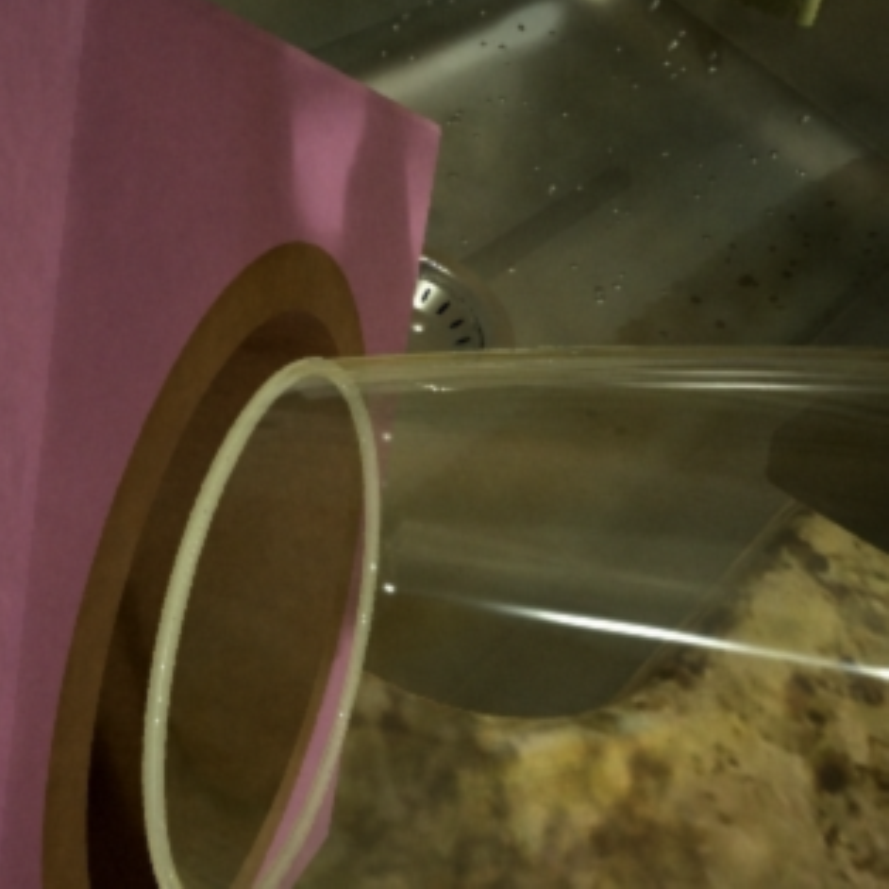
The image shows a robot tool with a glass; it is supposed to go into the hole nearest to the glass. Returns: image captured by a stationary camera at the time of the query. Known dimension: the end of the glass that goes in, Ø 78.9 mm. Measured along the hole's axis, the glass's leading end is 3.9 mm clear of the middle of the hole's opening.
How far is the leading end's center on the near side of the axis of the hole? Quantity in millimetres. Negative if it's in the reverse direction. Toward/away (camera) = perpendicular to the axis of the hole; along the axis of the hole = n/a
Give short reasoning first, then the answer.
Leading end at (276, 637), hole at (247, 631)
Gap along the axis ≈ 3.9 mm
Pushed straight in, it lands at (247, 629)
Its miss has a component of 1.2 px to the near side
Scale that way ≈ 2.46 px/mm
Offset = 1.2 / 2.46 = 0.5 mm
Answer: 0.5
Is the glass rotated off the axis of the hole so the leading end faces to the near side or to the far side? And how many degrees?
Far side, 3°
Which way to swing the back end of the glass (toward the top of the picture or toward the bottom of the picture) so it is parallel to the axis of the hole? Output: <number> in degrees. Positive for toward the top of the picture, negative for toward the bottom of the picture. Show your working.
Leading end at (276, 637)
50 mm back along its center line: (730, 742)
If it were straight, that would be at (725, 761)
The difference has a component of 19.4 px toward the top of the picture
At about 9.8 px/mm, that's 19.4 / 9.8 = 2.0 mm
Its back end leans asin(2.0 / 50) = 2° that way, so its leading end points toward the bottom of the picture
Answer: -2
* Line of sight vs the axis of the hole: 72°
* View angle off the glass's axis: 71°
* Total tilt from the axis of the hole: 4°
